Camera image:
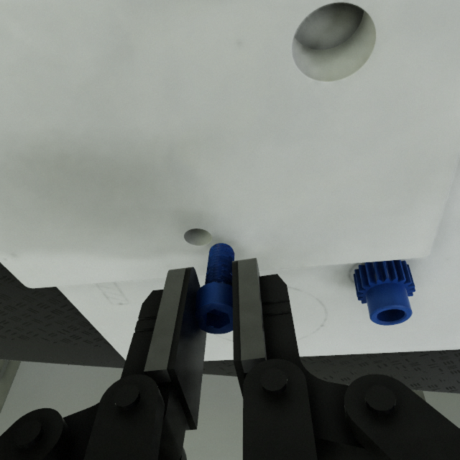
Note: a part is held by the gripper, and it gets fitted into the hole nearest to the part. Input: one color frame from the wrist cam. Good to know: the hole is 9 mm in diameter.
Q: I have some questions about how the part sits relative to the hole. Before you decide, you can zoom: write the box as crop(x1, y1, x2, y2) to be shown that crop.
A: crop(150, 190, 290, 330)
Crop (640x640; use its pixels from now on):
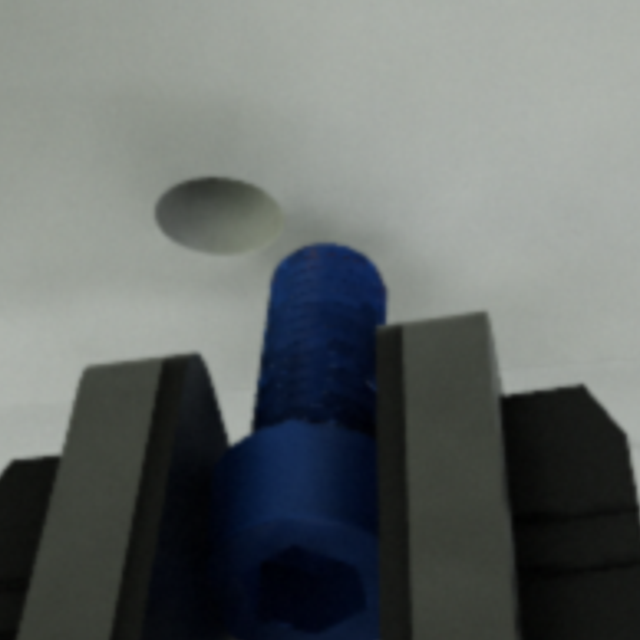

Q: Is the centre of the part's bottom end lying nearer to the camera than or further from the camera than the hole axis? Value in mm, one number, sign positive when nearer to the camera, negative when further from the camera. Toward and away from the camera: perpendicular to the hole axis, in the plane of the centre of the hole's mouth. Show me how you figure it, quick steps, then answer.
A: Leading end at [328, 288], hole at [219, 219]
Gap along the axis ≈ 4.9 mm
Pushed straight in, it lands at [331, 233]
Its miss has a component of 6.5 px further from the camera
Scale that way ≈ 8.45 px/mm
Offset = 6.5 / 8.45 = 0.8 mm
=> -0.8

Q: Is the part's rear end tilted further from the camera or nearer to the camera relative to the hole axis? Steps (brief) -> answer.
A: Leading end at [328, 288]
20 mm back along its center line: [315, 496]
If it were straight, that would be at [316, 540]
The difference has a component of 36.1 px nearer to the camera
At about 7.8 px/mm, that's 36.1 / 7.8 = 4.6 mm
Its rear end leans asin(4.6 / 20) = 13° that way, so its leading end points further from the camera
=> Nearer

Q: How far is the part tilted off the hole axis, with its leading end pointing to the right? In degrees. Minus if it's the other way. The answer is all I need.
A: 1

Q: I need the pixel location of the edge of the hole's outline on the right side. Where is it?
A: [282, 223]

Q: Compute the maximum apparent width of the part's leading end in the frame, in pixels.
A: 118

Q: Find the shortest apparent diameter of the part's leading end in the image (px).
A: 88

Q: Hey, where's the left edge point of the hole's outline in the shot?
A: [155, 214]

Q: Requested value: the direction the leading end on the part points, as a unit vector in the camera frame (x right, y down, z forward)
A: [0.03, -0.61, 0.79]
